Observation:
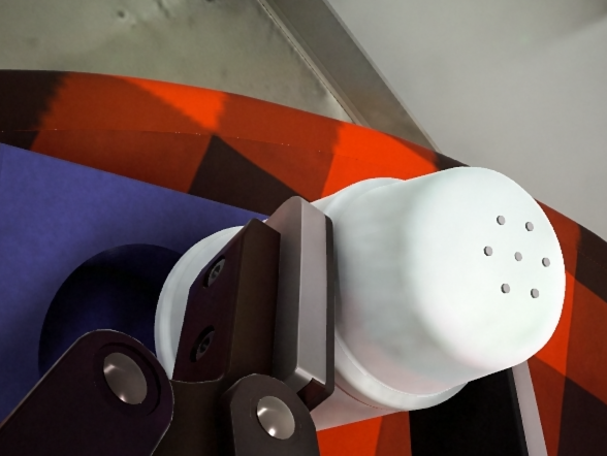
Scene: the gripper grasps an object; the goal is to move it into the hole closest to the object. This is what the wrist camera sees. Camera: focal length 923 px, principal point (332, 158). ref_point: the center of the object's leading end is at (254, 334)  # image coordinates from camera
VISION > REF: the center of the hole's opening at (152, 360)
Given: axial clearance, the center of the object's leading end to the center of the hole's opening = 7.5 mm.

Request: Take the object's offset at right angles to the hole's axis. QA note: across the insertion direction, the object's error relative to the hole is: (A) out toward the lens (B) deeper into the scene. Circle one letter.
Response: B
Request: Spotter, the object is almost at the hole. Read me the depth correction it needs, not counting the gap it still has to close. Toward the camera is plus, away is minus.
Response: +19 mm
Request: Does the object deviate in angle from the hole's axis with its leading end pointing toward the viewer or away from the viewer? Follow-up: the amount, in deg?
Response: away, 8°
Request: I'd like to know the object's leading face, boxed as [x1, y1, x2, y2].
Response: [152, 230, 343, 448]
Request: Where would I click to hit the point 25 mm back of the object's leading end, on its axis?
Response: (324, 314)
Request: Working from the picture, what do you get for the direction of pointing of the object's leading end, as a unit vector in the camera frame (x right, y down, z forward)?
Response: [-0.56, 0.29, 0.77]
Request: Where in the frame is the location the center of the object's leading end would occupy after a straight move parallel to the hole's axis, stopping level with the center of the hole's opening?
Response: (231, 341)
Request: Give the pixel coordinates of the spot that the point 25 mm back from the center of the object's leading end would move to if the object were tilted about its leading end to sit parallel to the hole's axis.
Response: (339, 310)
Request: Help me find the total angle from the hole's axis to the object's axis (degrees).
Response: 8°
